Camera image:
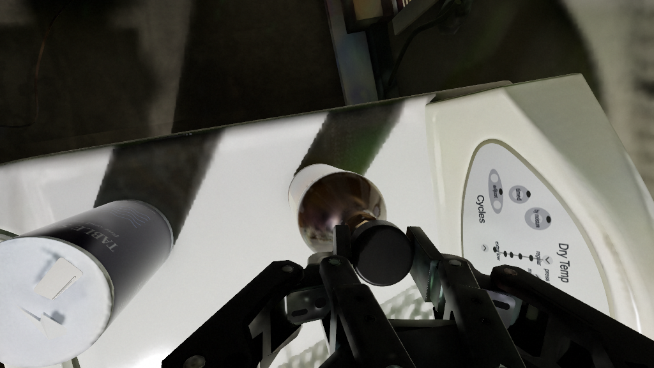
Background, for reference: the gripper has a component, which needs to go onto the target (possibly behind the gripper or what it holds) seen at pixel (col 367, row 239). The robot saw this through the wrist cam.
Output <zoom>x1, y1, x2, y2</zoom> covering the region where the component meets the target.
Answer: <zoom>320, 190, 430, 300</zoom>
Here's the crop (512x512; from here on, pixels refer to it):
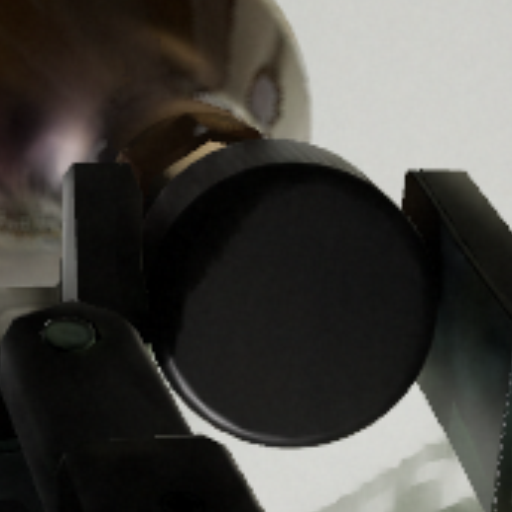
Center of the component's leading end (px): (269, 272)
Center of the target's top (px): (220, 228)
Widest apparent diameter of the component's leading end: 275 px
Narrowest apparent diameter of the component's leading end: 266 px
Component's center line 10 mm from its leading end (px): (285, 296)
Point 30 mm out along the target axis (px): (309, 309)
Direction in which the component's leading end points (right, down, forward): [-0.01, -0.05, 1.00]
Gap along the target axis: 17.9 mm
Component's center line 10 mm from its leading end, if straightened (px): (301, 302)
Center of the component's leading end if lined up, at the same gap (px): (269, 273)
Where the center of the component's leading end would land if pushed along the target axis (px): (220, 227)

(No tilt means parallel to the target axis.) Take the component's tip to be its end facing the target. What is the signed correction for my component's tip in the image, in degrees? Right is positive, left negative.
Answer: -10°

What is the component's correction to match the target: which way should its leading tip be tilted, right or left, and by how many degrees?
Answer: Left, 10 degrees

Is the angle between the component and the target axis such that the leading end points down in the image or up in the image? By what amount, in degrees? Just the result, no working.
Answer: 4 degrees down

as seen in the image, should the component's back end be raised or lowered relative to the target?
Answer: it should be lowered.
